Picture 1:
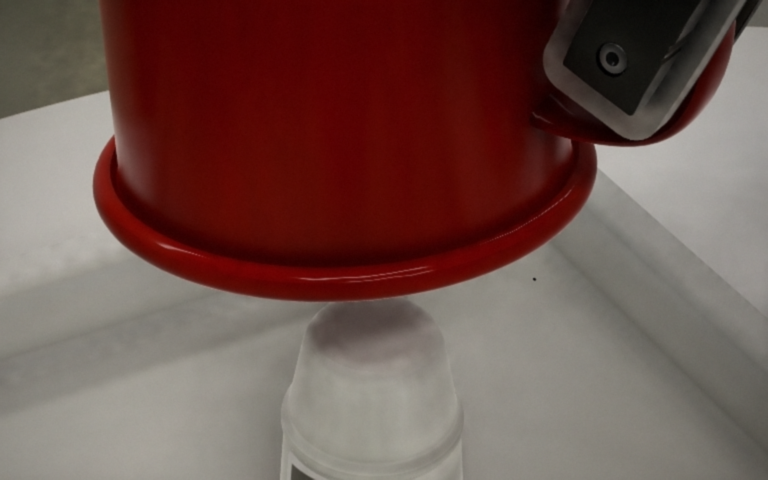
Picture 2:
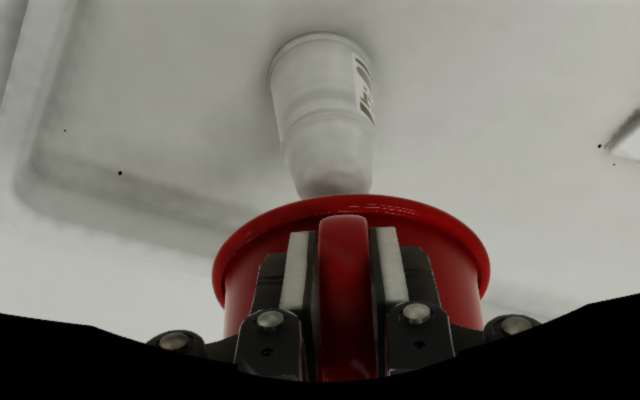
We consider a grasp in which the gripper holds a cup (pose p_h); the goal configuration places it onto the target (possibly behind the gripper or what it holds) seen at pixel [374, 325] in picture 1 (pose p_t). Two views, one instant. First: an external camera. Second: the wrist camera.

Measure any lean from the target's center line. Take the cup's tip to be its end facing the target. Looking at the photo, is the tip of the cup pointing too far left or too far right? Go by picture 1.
It's pointing too far right.
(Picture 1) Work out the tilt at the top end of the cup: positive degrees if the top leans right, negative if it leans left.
-4°
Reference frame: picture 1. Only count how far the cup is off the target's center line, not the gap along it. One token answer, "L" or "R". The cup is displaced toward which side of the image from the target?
L
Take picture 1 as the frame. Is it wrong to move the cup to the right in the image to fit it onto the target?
No
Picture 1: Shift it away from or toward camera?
Toward
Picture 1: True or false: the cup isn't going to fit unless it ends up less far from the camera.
True
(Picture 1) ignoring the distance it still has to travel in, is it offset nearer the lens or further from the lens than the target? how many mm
further from the lens, 1.4 mm
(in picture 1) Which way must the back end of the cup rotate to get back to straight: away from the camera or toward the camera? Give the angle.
Toward the camera, 6°
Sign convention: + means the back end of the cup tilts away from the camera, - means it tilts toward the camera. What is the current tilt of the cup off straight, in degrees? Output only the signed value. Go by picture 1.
+6
